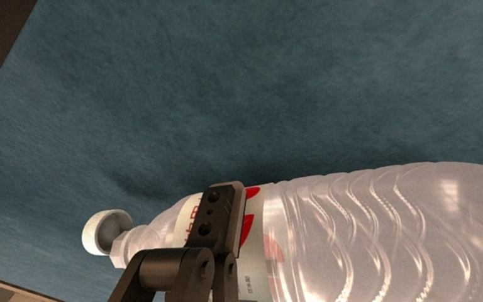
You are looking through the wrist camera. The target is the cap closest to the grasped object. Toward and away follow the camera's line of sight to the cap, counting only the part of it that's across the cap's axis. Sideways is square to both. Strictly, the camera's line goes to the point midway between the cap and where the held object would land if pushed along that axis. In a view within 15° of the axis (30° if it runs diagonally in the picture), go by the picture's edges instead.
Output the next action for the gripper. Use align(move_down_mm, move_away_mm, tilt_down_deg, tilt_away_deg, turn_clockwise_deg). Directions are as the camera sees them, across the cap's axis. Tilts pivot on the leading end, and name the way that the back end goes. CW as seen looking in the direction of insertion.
align(-12.4, -9.7, 2, 0, 0)
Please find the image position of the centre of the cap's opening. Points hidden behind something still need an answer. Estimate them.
(115, 231)
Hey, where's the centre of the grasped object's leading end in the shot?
(125, 249)
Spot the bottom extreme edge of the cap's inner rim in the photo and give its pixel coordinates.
(111, 252)
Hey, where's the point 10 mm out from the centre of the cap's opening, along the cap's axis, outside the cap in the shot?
(125, 231)
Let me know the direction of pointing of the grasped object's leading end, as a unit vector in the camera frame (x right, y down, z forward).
[-0.93, 0.18, 0.31]
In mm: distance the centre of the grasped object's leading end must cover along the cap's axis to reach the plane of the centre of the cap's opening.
2.3 mm
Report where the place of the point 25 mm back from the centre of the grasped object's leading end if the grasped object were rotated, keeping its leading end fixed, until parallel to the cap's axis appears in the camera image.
(152, 249)
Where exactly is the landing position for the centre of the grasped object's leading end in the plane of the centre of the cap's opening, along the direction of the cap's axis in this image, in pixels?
(123, 249)
